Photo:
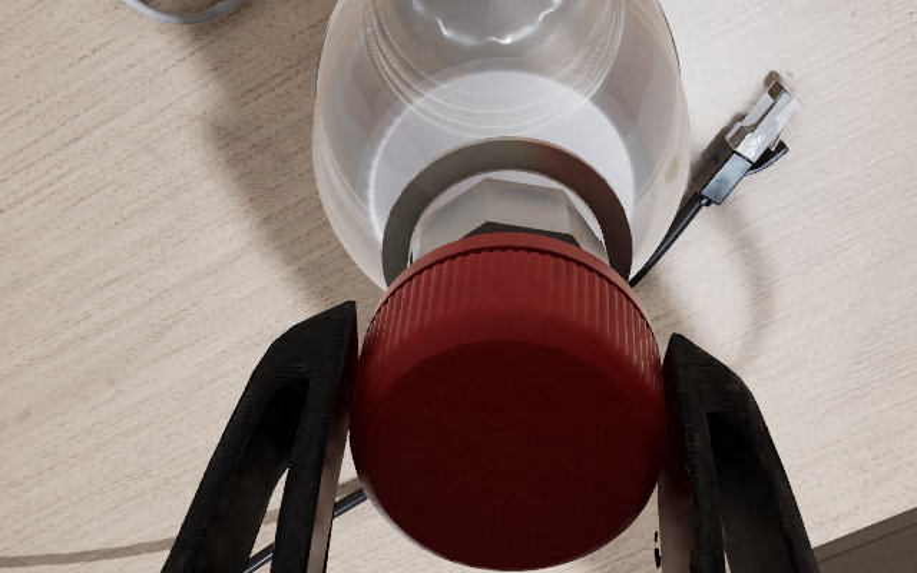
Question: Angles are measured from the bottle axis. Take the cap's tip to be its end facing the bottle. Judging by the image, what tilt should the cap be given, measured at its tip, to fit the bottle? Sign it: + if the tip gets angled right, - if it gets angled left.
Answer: -3.1°

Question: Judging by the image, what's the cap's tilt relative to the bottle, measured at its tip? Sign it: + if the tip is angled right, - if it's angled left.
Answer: 3.1°

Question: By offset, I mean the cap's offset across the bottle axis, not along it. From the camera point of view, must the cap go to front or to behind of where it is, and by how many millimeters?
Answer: To behind, 3.3 mm

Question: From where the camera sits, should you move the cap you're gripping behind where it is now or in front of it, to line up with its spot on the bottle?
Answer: Behind
